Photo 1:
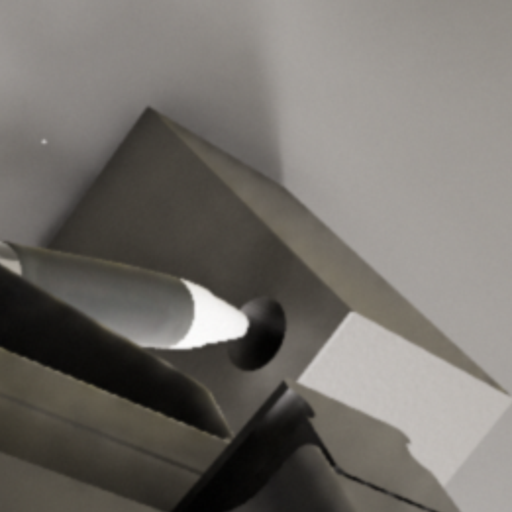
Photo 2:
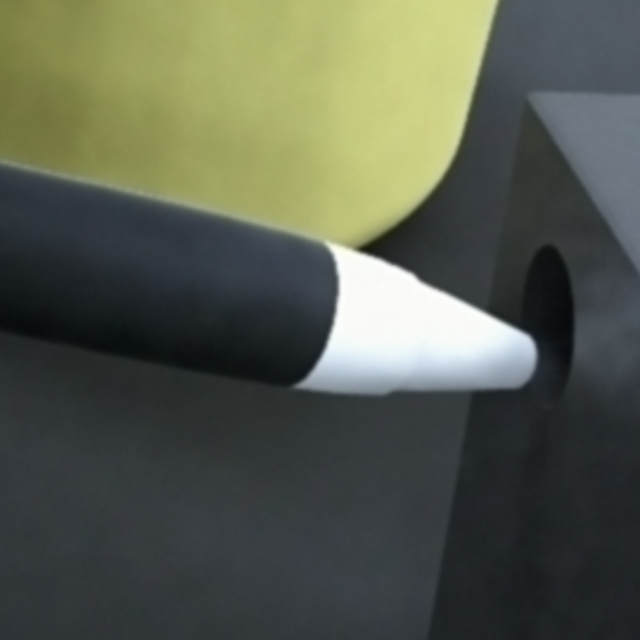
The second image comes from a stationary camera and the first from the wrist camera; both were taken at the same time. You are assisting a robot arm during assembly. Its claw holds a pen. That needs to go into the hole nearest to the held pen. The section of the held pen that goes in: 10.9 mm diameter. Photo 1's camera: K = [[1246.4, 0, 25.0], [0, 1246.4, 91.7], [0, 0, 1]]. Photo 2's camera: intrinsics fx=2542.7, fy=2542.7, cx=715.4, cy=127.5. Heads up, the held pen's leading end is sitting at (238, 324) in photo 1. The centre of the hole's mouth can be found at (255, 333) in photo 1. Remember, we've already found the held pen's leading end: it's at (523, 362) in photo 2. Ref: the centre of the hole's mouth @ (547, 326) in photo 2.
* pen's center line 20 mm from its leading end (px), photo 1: (159, 310)
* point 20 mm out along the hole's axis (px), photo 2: (277, 327)
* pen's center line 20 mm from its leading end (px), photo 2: (280, 308)
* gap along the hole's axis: 1.5 mm
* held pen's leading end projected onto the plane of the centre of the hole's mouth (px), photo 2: (543, 362)
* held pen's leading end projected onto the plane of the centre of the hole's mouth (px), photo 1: (245, 328)
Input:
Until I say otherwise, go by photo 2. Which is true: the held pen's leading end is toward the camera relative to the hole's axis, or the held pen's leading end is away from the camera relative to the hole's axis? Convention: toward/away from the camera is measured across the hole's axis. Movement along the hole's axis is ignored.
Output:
away
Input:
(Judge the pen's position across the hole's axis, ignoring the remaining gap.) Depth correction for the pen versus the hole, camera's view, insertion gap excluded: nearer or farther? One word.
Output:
nearer
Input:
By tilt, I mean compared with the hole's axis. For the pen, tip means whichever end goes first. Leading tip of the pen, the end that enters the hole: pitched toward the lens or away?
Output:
Away
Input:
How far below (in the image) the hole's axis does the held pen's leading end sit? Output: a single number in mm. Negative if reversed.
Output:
2.6
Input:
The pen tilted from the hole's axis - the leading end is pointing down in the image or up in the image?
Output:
down
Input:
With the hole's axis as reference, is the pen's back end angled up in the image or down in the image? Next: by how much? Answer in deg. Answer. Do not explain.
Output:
11° up
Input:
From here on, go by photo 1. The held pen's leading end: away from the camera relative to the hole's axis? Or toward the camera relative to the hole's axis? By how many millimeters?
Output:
2.7 mm away
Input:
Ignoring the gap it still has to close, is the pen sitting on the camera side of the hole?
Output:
No
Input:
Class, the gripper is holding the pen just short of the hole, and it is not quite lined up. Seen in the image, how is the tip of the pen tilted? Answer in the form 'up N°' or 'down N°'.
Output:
up 10°
